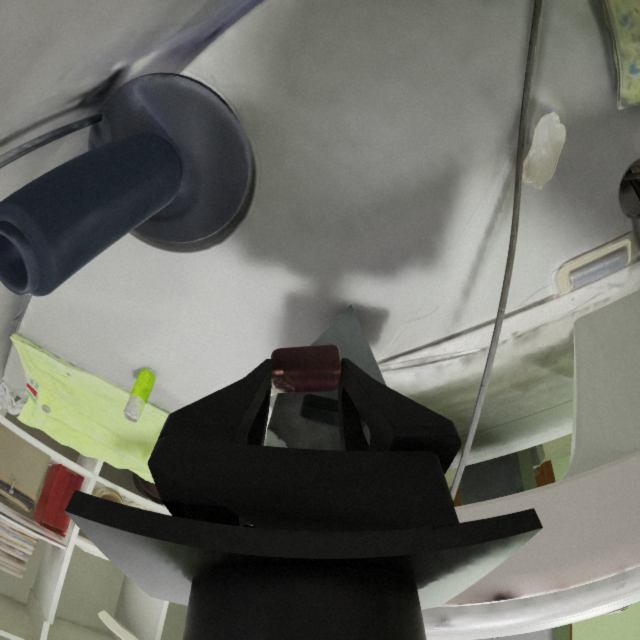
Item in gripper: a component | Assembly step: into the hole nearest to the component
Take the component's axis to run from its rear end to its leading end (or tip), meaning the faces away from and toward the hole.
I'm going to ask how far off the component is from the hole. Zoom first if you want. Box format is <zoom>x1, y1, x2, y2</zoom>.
<zoom>180, 220, 390, 430</zoom>
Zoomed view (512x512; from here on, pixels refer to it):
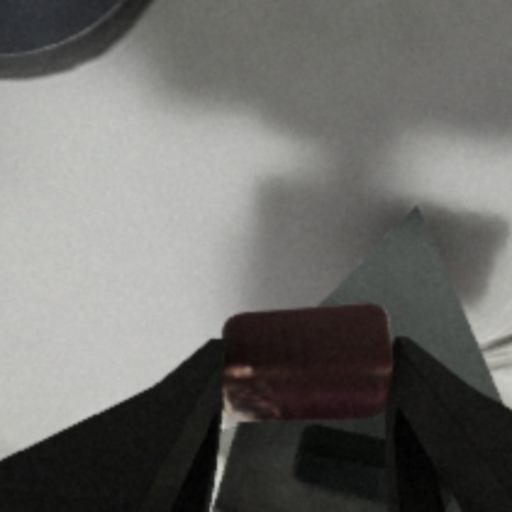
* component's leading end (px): [305, 392]
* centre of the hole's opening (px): [374, 468]
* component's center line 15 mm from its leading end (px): [299, 356]
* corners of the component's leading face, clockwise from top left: [230, 365], [379, 357], [384, 420], [228, 427]
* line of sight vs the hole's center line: 30.9 degrees
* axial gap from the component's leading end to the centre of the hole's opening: 0.0141 m
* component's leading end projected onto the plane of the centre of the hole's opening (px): [297, 428]
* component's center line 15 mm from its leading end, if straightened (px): [314, 348]
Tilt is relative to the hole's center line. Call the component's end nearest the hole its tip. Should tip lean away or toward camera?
toward
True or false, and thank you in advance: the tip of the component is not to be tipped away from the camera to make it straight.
True
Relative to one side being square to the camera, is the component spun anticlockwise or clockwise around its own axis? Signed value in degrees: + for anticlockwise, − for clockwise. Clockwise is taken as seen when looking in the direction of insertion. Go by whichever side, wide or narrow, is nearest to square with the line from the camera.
-6.0
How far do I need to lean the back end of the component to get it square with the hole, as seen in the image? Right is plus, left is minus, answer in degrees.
8.1°
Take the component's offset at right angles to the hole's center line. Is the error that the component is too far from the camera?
Yes
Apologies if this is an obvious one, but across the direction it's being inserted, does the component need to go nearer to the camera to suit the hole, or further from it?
nearer
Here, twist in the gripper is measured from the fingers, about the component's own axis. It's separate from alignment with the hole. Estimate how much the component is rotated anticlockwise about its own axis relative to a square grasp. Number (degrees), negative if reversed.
4.3
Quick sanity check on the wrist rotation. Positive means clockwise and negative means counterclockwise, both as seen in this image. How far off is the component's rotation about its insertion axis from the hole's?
-13.0°
